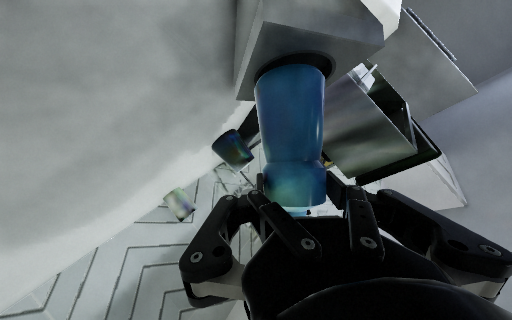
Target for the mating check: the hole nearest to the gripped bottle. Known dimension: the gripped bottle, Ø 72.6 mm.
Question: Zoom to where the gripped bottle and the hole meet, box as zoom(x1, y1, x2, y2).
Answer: zoom(170, 0, 420, 250)
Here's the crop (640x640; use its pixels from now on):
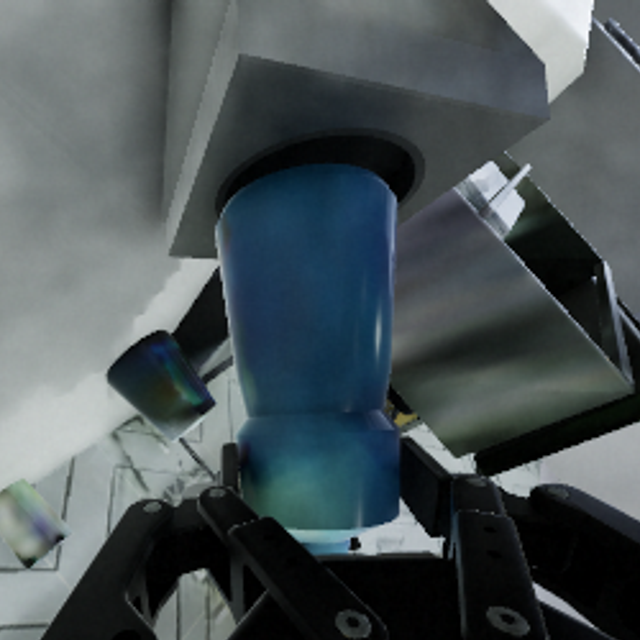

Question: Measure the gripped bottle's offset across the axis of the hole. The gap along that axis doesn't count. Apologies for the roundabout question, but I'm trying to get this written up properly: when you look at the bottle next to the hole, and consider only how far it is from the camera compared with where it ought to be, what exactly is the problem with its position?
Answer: It's too far from the camera

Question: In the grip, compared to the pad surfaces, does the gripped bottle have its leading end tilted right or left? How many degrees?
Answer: 0°
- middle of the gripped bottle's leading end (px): [301, 214]
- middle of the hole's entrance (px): [314, 200]
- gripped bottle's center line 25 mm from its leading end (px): [305, 274]
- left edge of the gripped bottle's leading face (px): [222, 228]
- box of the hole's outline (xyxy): [223, 134, 415, 242]
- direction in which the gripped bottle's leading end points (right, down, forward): [-0.05, -1.00, 0.03]
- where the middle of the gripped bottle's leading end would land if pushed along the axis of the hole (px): [301, 209]
